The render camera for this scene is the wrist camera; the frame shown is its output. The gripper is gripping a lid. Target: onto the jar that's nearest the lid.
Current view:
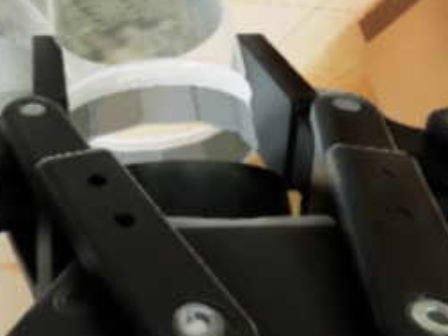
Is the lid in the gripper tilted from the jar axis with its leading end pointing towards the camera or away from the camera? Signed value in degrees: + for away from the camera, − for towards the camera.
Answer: -3

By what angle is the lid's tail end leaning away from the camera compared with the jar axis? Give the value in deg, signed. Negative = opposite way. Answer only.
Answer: 3

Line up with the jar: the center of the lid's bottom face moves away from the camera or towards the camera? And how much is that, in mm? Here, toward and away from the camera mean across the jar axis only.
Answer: Away, 0.6 mm

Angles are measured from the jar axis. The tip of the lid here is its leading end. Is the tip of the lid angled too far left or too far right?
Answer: Too far right

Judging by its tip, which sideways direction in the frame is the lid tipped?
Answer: Right

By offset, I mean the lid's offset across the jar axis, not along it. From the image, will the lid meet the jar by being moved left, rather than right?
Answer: Yes

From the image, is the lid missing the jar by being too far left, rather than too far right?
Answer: No
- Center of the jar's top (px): [157, 159]
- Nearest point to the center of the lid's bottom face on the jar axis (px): [162, 194]
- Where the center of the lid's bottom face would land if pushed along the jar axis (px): [160, 158]
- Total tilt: 3°
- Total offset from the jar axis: 0.9 mm
